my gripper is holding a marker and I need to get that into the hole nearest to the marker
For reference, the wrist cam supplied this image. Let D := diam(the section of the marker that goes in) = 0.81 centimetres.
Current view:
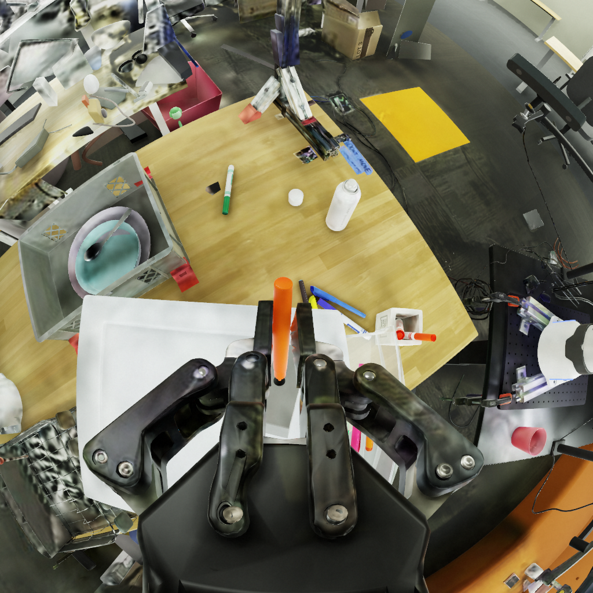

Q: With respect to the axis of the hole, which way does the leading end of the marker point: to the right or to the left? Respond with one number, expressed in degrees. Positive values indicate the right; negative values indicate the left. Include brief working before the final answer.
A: Leading end at (279,380)
50 mm back along its center line: (281,342)
If it were straight, that would be at (281,337)
The difference has a component of 0.3 px to the left
At about 1.75 px/mm, that's 0.3 / 1.75 = 0.2 mm
Its back end leans asin(0.2 / 50) = 0° that way
=> 0

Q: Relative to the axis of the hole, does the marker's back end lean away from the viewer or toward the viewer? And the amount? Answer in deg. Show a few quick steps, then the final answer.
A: If it were straight, the marker would be seen about 29° from end-on
It's seen about 25° from end-on
Its back end leans 29 - 25 = 4° toward the viewer, so its leading end points away from the viewer
=> toward, 4°

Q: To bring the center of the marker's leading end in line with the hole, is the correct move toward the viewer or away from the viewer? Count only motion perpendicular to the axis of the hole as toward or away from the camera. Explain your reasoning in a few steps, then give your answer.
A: Leading end at (279,380), hole at (279,380)
Gap along the axis ≈ 17.8 mm
Pushed straight in, it lands at (279,391)
Its miss has a component of 10.6 px toward the viewer
Scale that way ≈ 1.13 px/mm
Offset = 10.6 / 1.13 = 9.4 mm
=> away
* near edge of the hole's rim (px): (279,385)
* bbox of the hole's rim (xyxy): [273, 375, 285, 385]
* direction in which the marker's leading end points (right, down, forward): [-0.06, 0.66, 0.75]
